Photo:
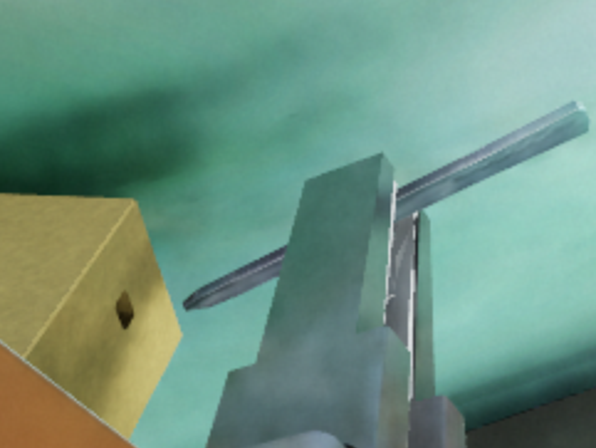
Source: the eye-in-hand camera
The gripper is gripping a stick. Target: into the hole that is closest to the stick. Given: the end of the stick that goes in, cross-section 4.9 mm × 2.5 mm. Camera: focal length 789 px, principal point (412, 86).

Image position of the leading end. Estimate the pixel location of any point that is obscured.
(185, 306)

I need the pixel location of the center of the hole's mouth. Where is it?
(124, 310)

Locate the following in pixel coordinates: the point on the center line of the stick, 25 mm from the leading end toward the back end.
(302, 249)

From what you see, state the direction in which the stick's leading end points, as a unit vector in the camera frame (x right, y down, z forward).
[-0.89, 0.44, 0.12]

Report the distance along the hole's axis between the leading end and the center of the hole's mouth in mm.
8.1 mm

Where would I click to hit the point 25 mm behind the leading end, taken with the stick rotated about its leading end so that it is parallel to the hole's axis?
(314, 314)

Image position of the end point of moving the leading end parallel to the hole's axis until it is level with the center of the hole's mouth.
(145, 304)

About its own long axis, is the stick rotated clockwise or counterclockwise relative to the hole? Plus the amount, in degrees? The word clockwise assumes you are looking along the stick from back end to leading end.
Hard to tell from this view: probably between 2° counterclockwise and 44° counterclockwise. A closer look or another angle would help.

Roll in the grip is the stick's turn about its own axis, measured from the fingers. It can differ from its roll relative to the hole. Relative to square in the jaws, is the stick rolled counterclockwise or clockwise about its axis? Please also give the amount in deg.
Can't tell exactly from this view: probably between 8° clockwise and 33° counterclockwise. I'd look again from closer, or from another side.

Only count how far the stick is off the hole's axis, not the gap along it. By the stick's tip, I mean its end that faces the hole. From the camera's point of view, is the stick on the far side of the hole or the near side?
The far side

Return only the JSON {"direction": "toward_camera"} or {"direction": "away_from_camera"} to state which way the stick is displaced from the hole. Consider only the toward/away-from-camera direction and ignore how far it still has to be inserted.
{"direction": "away_from_camera"}

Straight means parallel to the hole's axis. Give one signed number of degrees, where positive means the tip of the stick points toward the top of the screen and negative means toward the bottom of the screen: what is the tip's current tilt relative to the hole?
-26

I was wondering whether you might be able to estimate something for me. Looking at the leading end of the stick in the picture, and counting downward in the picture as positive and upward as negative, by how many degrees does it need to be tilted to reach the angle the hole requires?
-26°

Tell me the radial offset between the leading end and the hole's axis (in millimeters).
7.1
